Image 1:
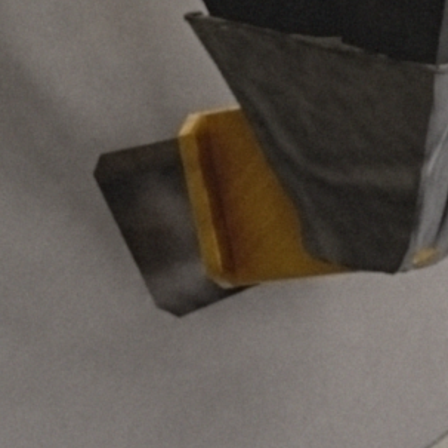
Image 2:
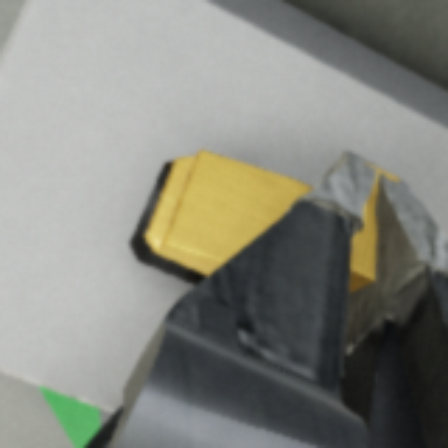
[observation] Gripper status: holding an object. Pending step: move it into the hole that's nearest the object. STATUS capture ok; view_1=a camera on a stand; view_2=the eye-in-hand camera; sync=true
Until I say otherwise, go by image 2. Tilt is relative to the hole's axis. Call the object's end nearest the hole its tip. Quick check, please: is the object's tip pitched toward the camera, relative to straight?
Yes
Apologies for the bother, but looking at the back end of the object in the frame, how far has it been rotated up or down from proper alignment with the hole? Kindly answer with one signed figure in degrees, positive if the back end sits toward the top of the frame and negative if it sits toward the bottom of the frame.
+16°
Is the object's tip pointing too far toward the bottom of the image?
Yes
